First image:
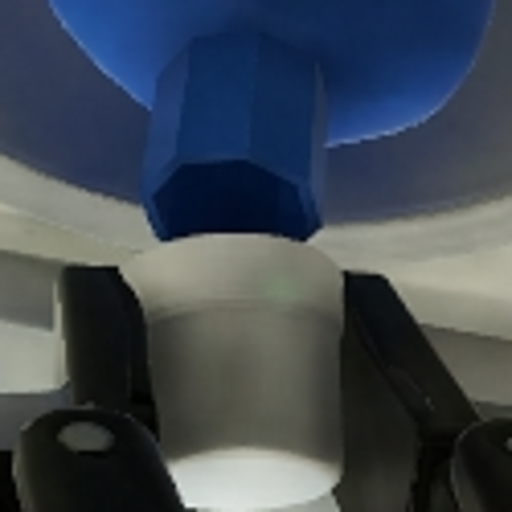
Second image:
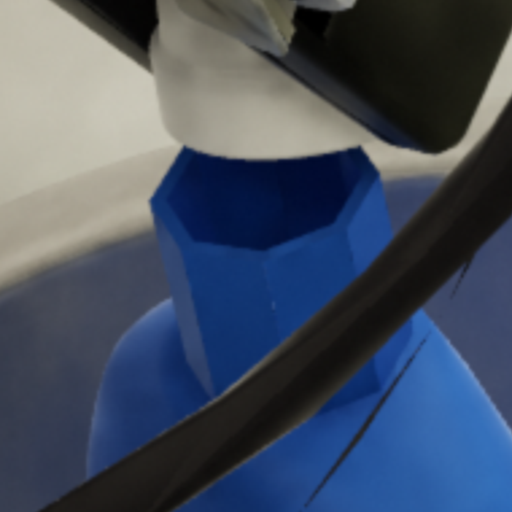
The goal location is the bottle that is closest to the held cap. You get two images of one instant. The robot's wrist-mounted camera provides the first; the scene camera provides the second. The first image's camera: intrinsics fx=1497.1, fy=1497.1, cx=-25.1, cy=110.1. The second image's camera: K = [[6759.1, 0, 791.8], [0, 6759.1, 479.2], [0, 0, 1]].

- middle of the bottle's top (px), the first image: (229, 211)
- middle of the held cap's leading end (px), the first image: (226, 281)
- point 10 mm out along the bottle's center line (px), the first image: (221, 282)
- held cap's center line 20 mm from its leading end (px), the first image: (236, 456)
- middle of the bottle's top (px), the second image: (264, 186)
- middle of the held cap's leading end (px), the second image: (305, 101)
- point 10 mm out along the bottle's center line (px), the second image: (243, 98)
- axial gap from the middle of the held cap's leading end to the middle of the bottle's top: 3.9 mm
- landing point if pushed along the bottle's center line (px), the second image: (313, 135)
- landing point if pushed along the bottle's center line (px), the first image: (228, 254)
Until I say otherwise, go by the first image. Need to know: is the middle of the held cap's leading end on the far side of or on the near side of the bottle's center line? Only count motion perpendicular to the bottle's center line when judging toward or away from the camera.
far side
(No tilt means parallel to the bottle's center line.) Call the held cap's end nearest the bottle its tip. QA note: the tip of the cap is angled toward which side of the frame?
Left
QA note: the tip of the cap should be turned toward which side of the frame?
Right
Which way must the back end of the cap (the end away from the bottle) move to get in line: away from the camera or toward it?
Toward it
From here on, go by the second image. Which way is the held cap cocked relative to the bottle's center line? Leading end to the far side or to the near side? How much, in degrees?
near side, 15 degrees
